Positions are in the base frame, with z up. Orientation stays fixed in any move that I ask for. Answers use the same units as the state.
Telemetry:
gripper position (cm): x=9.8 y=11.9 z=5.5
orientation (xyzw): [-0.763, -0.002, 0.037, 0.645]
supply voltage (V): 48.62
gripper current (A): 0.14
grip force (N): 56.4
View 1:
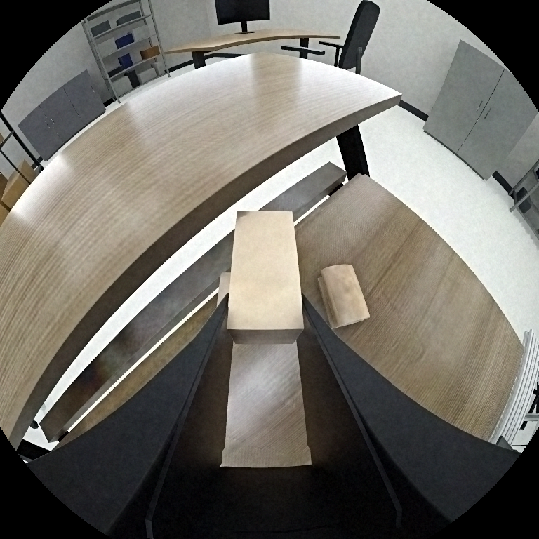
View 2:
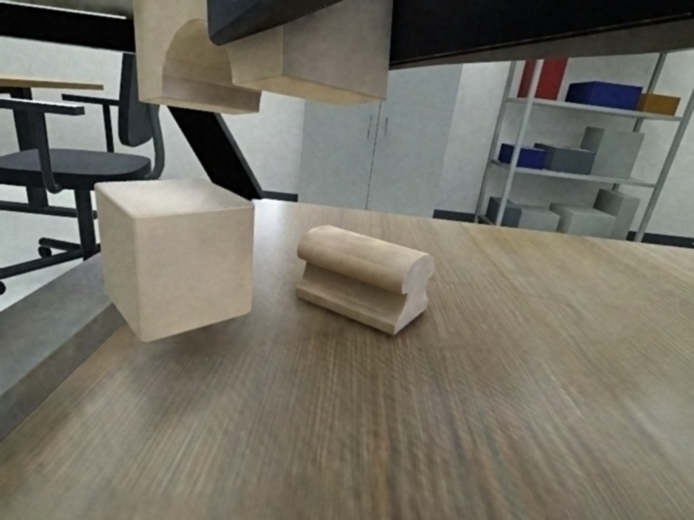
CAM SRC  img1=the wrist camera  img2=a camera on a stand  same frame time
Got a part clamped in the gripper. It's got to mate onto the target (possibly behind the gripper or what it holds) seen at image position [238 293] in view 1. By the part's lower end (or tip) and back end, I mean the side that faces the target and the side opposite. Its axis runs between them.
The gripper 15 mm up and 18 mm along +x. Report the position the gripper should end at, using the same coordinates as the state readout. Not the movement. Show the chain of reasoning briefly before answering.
Now at x=9.8 y=11.9 z=5.5
Move by x=1.8 y=0.0 z=1.5
x: 9.8 + 1.8 = 11.6
y: 11.9 + 0.0 = 11.9
z: 5.5 + 1.5 = 7.0
Answer: x=11.6 y=11.9 z=7.0
